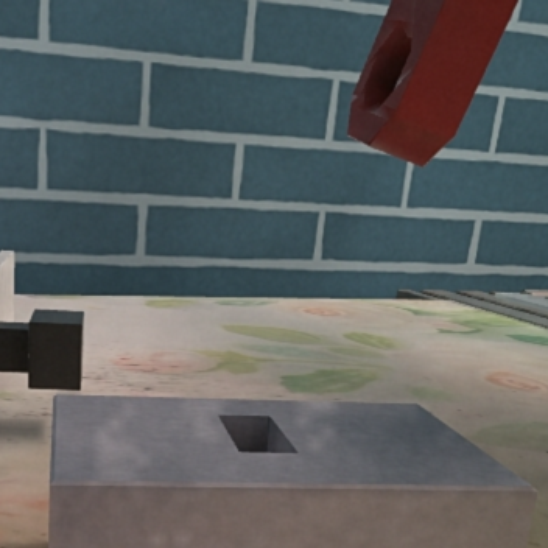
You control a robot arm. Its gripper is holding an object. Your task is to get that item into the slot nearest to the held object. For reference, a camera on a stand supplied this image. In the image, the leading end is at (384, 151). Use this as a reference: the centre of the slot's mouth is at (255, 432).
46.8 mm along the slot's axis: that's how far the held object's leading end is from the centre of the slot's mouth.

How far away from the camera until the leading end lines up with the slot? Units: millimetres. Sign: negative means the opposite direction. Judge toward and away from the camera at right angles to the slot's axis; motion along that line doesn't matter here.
9.8
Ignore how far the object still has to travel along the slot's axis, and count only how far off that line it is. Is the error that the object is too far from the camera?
No
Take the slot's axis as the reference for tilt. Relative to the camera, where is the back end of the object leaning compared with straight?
Toward the camera
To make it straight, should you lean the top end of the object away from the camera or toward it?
away
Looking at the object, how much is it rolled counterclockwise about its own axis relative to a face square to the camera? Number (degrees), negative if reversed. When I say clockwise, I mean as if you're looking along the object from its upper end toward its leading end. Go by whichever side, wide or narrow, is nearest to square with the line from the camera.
21.0
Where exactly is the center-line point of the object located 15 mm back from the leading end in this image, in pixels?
(432, 41)
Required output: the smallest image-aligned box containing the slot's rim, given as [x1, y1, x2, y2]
[217, 414, 298, 453]
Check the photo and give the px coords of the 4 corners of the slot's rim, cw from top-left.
(217, 414), (270, 416), (298, 453), (239, 452)
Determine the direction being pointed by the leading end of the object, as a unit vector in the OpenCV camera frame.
[-0.34, 0.85, 0.41]
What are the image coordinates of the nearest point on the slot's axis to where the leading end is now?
(283, 146)
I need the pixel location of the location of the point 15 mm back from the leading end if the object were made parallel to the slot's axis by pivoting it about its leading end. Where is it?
(399, 35)
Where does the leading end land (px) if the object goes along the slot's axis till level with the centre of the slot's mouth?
(343, 460)
